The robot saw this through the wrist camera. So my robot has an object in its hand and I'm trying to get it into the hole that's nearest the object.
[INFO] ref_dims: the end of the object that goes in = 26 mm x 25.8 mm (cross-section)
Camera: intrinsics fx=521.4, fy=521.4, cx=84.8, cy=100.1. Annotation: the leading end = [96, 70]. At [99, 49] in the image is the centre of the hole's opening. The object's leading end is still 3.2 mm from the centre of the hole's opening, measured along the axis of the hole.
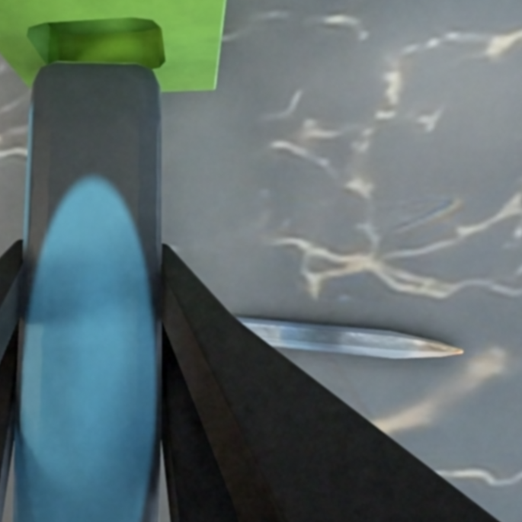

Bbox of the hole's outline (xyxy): [18, 15, 166, 74]
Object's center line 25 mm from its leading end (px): [93, 187]
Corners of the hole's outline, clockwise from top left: [18, 24], [160, 15], [166, 70], [53, 74]
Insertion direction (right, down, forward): [0.03, -0.95, 0.32]
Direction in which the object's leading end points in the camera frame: [0.03, -0.98, 0.19]
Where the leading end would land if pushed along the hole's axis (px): [97, 56]

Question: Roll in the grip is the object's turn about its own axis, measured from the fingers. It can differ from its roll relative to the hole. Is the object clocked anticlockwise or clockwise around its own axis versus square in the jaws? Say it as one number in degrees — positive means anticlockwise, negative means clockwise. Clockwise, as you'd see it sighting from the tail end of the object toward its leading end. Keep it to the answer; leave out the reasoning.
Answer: +1

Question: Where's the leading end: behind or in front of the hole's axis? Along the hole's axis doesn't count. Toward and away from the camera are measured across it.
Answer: Behind

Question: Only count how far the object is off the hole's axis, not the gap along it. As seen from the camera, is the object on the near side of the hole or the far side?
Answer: far

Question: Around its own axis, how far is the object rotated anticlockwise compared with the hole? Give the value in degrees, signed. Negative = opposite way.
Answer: -10

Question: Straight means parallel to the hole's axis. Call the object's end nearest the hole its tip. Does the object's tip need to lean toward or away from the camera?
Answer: It needs to lean away from the camera.

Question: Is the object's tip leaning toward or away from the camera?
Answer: It's leaning toward the camera.

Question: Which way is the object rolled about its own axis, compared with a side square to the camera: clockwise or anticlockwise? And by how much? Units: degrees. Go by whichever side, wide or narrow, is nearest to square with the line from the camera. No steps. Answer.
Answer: 0 degrees
